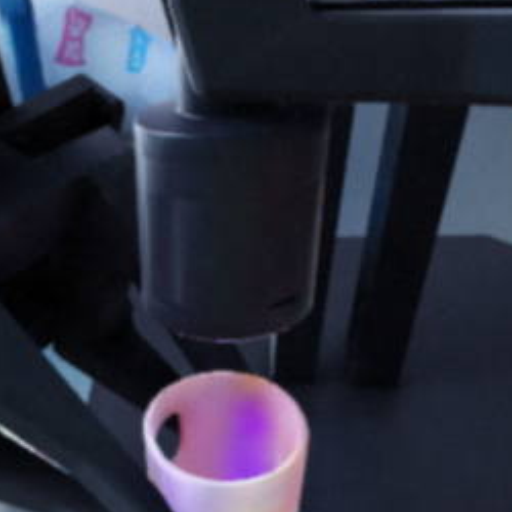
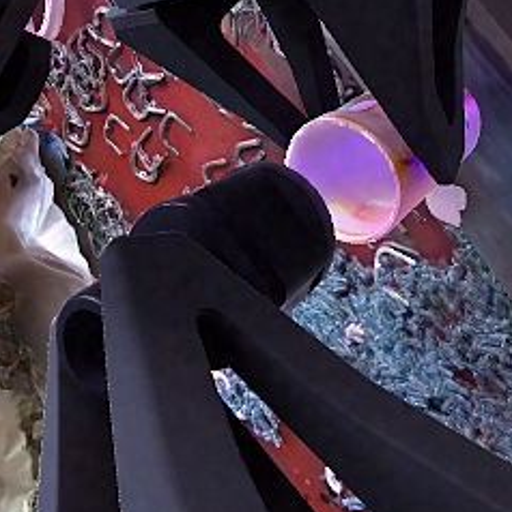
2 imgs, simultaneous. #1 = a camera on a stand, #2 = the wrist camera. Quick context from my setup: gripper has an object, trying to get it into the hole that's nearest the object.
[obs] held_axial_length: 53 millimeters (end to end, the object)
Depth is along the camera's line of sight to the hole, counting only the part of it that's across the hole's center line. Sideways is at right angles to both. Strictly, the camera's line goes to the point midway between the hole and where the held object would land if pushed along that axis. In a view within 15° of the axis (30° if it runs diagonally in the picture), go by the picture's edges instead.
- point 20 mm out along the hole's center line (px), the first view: (225, 345)
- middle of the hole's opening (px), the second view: (339, 181)
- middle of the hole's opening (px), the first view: (223, 423)
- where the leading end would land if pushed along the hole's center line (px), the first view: (222, 421)
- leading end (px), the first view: (225, 302)
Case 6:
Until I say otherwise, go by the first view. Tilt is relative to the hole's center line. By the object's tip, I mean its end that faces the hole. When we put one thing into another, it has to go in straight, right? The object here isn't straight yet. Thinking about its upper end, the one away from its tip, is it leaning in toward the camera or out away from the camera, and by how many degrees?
Out away from the camera, 10 degrees.
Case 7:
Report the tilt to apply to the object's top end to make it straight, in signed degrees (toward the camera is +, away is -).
+10°
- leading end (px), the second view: (273, 227)
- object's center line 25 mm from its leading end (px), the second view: (206, 272)
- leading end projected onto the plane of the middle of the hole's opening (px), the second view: (340, 179)
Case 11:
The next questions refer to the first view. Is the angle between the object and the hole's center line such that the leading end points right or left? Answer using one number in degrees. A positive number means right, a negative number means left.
0
